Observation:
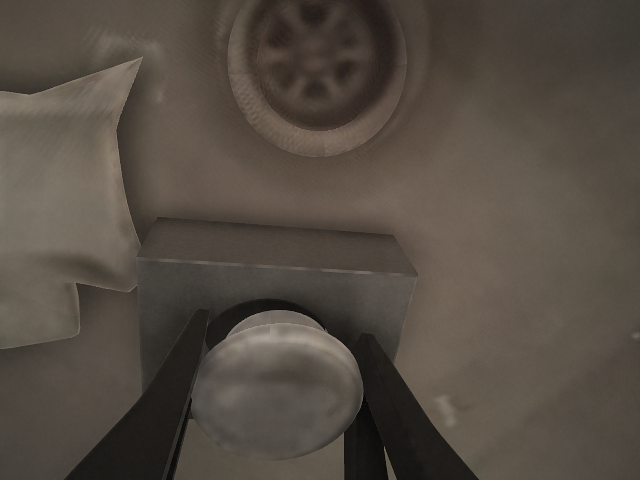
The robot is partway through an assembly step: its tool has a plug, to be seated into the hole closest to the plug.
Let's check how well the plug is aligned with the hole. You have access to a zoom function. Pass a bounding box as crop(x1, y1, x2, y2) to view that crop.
crop(160, 230, 410, 480)
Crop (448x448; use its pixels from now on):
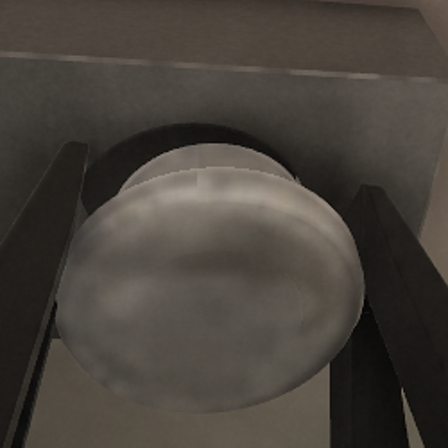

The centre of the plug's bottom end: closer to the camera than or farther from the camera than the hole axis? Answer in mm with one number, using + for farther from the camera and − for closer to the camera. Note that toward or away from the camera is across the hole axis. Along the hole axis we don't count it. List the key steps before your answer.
Leading end at (209, 223), hole at (189, 221)
Gap along the axis ≈ 4.1 mm
Pushed straight in, it lands at (209, 206)
Its miss has a component of 14.2 px closer to the camera
Scale that way ≈ 4.97 px/mm
Offset = 14.2 / 4.97 = 2.9 mm
Answer: -2.9

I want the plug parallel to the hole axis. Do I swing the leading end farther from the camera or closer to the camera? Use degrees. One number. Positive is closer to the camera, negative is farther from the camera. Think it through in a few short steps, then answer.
Leading end at (209, 223)
10 mm back along its center line: (211, 271)
If it were straight, that would be at (212, 270)
The difference has a component of 1.0 px farther from the camera
At about 5.33 px/mm, that's 1.0 / 5.33 = 0.2 mm
Its rear end leans asin(0.2 / 10) = 1° that way, so its leading end points closer to the camera
Answer: -1
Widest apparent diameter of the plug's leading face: 200 px
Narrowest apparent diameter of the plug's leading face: 152 px
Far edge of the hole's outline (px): (193, 308)
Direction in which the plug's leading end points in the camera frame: [-0.11, -0.45, 0.88]
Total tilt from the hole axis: 1°
